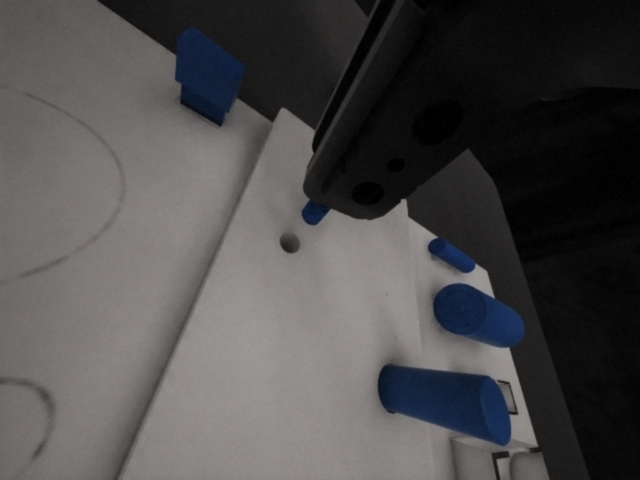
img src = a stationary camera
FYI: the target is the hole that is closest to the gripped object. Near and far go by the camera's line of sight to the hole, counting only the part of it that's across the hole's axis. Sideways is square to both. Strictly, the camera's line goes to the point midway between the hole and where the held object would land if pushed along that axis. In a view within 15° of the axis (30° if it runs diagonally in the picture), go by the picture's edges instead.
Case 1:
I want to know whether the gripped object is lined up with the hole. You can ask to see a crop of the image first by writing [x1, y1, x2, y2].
[270, 170, 370, 270]
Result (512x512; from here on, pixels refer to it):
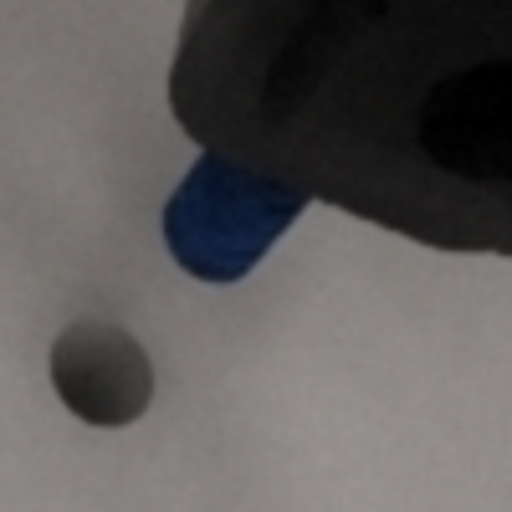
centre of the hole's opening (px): (104, 371)
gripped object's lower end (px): (207, 239)
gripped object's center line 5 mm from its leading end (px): (234, 204)
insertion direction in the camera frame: [-0.57, 0.35, 0.74]
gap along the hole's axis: 0.89 cm
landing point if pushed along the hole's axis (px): (150, 285)

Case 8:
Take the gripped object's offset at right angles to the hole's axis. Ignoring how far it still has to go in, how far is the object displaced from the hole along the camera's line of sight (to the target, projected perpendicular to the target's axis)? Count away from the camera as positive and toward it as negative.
+9.0 mm

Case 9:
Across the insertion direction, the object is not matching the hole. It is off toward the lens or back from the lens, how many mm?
Back from the lens, 9.0 mm.

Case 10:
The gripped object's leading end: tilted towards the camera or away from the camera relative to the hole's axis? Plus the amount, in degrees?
5° away

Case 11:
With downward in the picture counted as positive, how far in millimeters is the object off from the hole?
-3.1 mm

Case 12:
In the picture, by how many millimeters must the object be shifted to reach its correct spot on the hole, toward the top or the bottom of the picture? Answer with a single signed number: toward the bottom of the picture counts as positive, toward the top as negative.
+3.1 mm

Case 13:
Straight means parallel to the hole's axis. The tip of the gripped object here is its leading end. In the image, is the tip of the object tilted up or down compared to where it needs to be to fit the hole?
down

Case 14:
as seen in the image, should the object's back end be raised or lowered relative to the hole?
it should be lowered.
